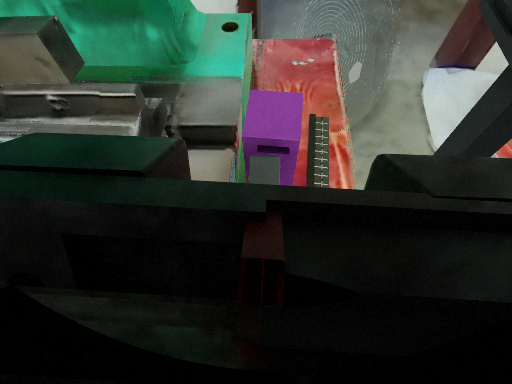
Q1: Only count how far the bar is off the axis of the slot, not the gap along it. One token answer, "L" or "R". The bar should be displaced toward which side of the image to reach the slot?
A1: R
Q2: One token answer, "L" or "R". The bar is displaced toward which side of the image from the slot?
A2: L
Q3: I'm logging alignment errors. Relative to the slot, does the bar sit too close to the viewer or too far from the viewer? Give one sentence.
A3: It sits too close to the viewer.
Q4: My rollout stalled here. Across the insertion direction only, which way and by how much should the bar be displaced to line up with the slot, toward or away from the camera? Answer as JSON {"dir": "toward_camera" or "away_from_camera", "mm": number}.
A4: {"dir": "away_from_camera", "mm": 3.9}
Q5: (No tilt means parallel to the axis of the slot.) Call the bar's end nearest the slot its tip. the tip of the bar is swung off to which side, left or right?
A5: left
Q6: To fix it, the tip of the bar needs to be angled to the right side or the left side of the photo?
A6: It needs to be angled to the right side.
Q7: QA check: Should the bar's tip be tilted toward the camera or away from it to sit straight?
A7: The tip should be tilted 14° away from the camera.
